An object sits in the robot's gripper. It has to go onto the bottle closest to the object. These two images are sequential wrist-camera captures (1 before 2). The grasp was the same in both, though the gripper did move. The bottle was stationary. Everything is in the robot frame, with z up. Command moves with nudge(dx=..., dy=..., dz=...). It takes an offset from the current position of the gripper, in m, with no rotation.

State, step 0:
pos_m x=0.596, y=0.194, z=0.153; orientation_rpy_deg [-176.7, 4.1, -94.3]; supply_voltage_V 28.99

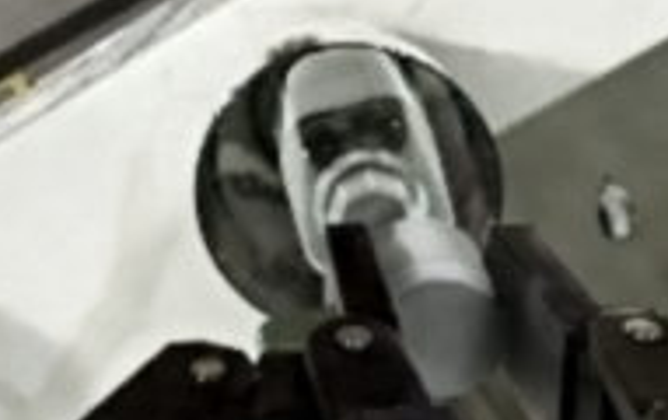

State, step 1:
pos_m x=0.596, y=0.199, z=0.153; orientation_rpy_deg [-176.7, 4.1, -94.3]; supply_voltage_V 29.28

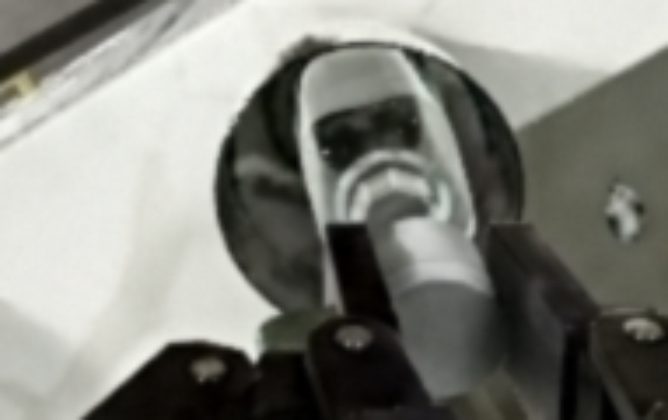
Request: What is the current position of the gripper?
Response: x=0.596, y=0.199, z=0.153

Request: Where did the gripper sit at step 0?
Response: x=0.596, y=0.194, z=0.153
